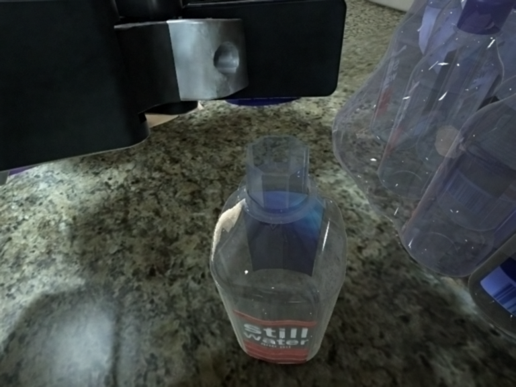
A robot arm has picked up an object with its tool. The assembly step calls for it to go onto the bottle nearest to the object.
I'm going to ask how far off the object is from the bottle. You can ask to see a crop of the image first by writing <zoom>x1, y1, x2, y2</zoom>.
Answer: <zoom>160, 40, 350, 230</zoom>
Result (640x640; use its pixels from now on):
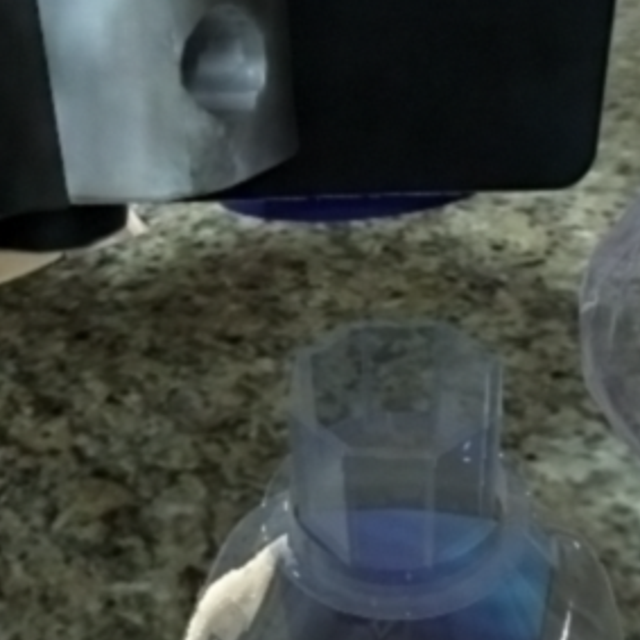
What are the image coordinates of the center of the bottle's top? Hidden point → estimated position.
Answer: (396, 382)
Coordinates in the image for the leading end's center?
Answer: (356, 177)
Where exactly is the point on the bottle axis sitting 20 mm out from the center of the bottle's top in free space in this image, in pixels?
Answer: (393, 212)
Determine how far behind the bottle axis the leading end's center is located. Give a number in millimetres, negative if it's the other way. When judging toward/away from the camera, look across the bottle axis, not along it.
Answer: 10.5
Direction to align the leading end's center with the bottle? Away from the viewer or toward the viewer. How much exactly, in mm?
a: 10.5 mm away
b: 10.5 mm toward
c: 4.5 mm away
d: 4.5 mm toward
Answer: b
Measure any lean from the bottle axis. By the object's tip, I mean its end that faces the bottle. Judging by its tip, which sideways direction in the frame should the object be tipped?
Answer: Left
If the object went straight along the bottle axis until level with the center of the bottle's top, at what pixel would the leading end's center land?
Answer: (362, 322)
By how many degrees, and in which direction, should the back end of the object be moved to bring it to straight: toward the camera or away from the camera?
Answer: 15°, toward the camera
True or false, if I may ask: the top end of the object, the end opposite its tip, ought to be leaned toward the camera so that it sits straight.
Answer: True
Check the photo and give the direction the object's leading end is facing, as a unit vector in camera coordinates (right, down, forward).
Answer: [0.08, 0.83, 0.55]
